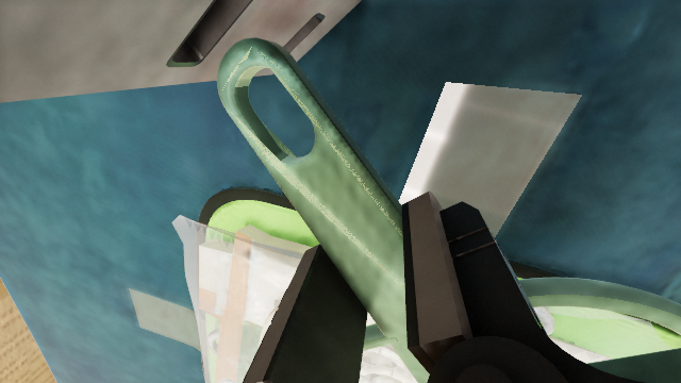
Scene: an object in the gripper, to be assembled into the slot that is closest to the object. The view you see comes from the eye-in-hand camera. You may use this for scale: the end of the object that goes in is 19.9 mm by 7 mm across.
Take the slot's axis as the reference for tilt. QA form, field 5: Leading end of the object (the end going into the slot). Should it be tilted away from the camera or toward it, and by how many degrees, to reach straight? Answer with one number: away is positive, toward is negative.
-2°

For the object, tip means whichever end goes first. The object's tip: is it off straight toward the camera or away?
Away, by 2°.

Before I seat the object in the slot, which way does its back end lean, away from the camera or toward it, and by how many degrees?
Toward the camera, by 2 degrees.

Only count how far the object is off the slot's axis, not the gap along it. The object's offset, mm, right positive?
0.7 mm

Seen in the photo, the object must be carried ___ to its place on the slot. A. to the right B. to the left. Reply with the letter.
B

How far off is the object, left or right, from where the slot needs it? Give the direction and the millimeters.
0.7 mm right

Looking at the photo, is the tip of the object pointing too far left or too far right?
It's pointing too far right.

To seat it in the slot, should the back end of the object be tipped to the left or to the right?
right
